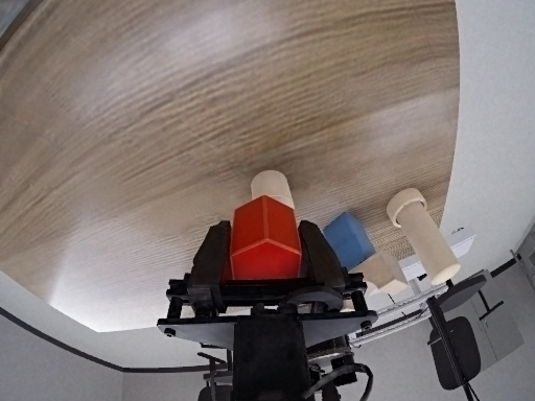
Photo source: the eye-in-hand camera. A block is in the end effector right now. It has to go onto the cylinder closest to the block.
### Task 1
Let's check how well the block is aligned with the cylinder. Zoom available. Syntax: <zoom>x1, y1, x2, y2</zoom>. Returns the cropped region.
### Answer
<zoom>200, 180, 320, 300</zoom>
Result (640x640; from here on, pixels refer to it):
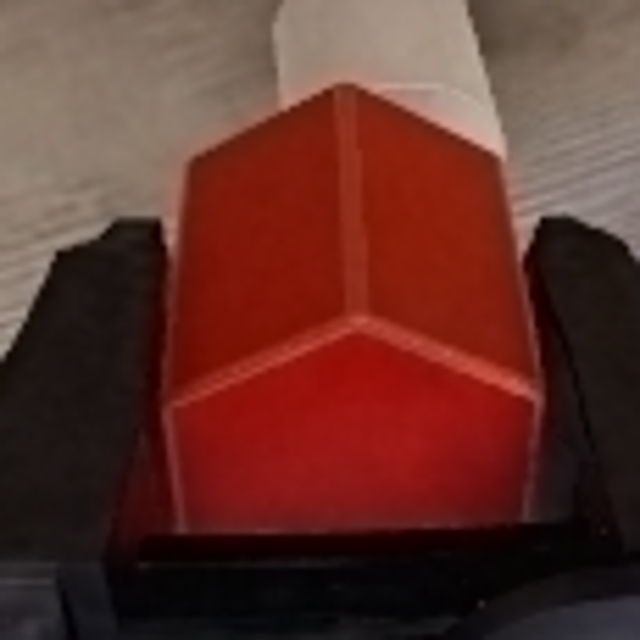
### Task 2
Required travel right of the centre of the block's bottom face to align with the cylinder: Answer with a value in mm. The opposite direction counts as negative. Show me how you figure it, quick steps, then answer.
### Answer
Leading end at (343,225), cylinder at (398,168)
Gap along the axis ≈ 10.5 mm
Pushed straight on, it lands at (334,166)
Its miss has a component of 62.7 px left
Scale that way ≈ 7.69 px/mm
Offset = 62.7 / 7.69 = 8.2 mm
So: +8.2
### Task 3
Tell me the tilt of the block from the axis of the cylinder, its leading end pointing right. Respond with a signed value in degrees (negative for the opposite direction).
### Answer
+4
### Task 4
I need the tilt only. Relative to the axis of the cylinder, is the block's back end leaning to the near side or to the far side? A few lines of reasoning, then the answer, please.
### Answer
Leading end at (343,225)
30 mm back along its center line: (352,404)
If it were straight, that would be at (373,423)
The difference has a component of 20.3 px to the near side
At about 5.21 px/mm, that's 20.3 / 5.21 = 3.9 mm
Its back end leans asin(3.9 / 30) = 7° that way, so its leading end points to the far side
So: near side
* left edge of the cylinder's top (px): (290,187)
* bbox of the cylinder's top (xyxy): [289, 86, 506, 242]
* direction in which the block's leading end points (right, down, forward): [-0.04, -0.58, 0.81]
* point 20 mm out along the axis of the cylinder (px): (421,284)
